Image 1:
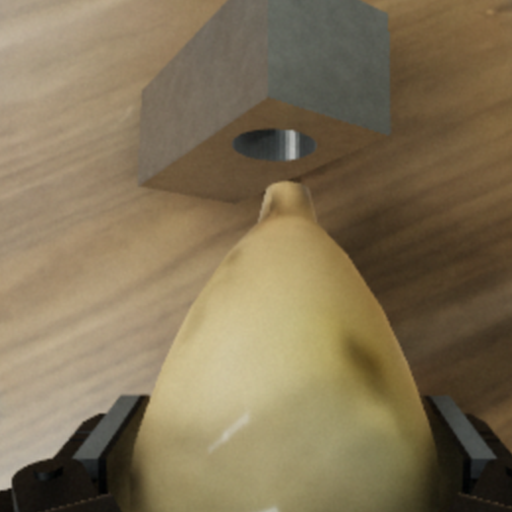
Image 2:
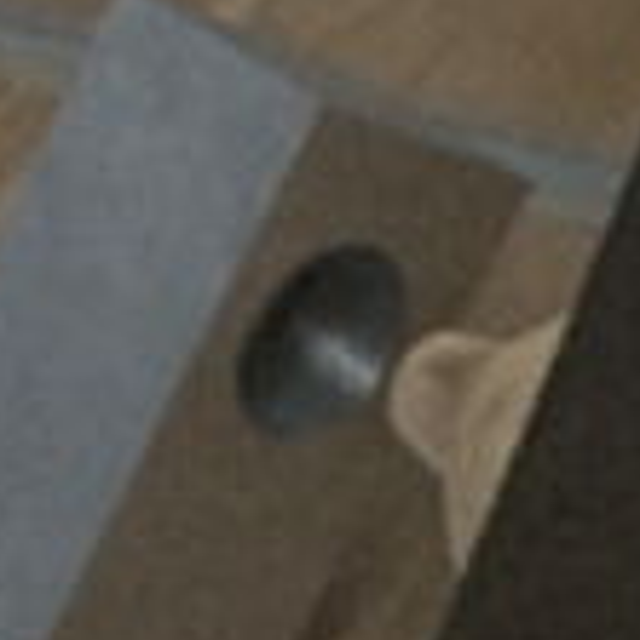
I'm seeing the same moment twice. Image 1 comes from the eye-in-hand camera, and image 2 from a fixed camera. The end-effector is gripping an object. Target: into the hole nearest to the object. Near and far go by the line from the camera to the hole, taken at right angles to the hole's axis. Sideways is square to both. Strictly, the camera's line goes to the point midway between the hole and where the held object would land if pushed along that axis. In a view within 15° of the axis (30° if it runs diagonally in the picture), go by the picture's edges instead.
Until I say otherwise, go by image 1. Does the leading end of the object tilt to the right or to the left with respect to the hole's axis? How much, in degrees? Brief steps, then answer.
Leading end at (288, 188)
50 mm back along its center line: (286, 372)
If it were straight, that would be at (286, 374)
The difference has a component of 0.8 px to the left
At about 3.96 px/mm, that's 0.8 / 3.96 = 0.2 mm
Its back end leans asin(0.2 / 50) = 0° that way
So: 0 deg
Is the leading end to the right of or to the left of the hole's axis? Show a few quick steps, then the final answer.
Leading end at (288, 188), hole at (274, 146)
Gap along the axis ≈ 12.2 mm
Pushed straight in, it lands at (288, 146)
Its miss has a component of 14.0 px to the right
Scale that way ≈ 3.63 px/mm
Offset = 14.0 / 3.63 = 3.9 mm
So: Right
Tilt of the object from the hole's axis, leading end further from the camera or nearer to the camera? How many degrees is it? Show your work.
If it were straight, the object would be seen about 73° from end-on
It's seen about 63° from end-on
Its back end leans 73 - 63 = 10° nearer to the camera, so its leading end points further from the camera
So: Further, 10 deg
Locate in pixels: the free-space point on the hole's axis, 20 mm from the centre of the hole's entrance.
(273, 216)
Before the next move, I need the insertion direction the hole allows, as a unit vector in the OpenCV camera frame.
[0.01, -0.99, 0.15]
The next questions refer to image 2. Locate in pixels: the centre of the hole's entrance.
(324, 342)
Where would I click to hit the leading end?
(428, 384)
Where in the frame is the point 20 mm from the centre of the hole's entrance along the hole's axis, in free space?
(451, 437)
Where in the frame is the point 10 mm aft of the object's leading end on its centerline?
(495, 419)
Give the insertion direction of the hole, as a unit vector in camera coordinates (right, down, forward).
[-0.60, -0.37, 0.71]
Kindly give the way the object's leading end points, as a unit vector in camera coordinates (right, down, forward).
[-0.59, -0.22, 0.78]
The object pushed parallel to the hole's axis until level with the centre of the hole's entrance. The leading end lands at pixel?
(352, 328)
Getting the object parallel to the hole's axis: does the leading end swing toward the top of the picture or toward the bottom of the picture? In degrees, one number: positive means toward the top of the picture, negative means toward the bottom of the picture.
6
